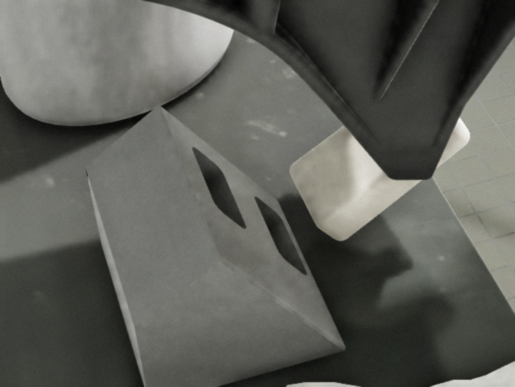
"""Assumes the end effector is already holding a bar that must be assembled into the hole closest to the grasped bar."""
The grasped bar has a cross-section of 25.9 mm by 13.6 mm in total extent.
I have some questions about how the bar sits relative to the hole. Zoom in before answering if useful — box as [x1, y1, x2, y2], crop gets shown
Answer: [210, 100, 400, 290]
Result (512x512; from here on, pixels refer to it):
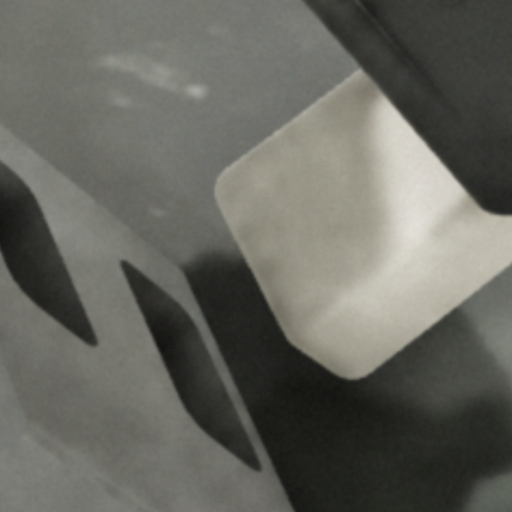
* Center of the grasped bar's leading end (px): (272, 287)
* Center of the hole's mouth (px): (190, 364)
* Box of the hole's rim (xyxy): [113, 250, 269, 481]
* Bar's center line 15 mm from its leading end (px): (383, 201)
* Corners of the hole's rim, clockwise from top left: (113, 250), (190, 311), (269, 481), (190, 422)
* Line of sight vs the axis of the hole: 76°
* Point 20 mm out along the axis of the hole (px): (338, 249)
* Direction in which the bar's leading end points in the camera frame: [-0.76, 0.60, 0.24]
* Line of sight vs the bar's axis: 78°
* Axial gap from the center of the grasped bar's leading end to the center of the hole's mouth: 12 mm
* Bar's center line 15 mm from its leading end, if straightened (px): (383, 201)
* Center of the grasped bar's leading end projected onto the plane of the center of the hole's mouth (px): (188, 353)

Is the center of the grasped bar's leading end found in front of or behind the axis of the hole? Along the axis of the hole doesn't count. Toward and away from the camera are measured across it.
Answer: Behind

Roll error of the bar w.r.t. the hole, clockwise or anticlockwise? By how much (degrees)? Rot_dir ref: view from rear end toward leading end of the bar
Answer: 5° anticlockwise
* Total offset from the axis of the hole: 3 mm
